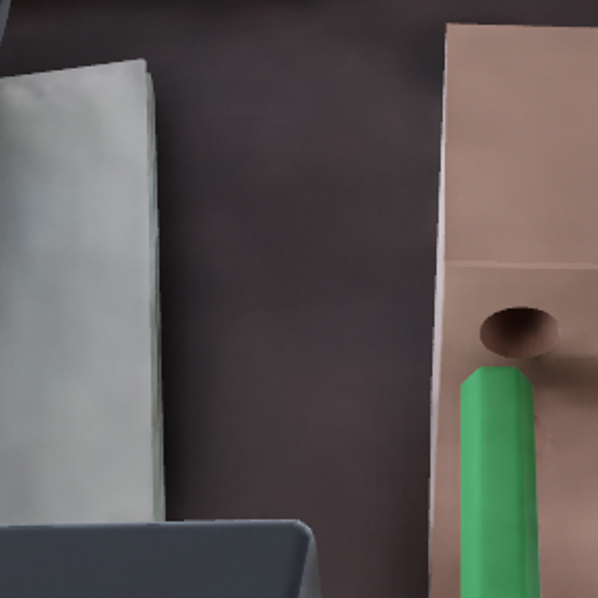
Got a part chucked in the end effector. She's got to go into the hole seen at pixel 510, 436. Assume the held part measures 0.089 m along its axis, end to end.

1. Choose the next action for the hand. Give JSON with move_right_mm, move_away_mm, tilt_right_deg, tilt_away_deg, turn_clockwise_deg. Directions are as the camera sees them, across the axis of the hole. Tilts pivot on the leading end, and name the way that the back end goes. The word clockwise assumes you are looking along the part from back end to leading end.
{"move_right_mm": 1.4, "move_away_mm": 15.0, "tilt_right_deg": 0, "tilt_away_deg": -1, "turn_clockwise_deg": 0}
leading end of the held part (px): [496, 383]
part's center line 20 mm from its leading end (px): [500, 551]
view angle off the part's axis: 55°
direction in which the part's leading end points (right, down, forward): [-0.02, -0.69, 0.72]
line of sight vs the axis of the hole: 55°
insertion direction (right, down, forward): [-0.02, -0.67, 0.74]
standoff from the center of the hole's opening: 4 mm
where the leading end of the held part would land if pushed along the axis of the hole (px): [496, 355]
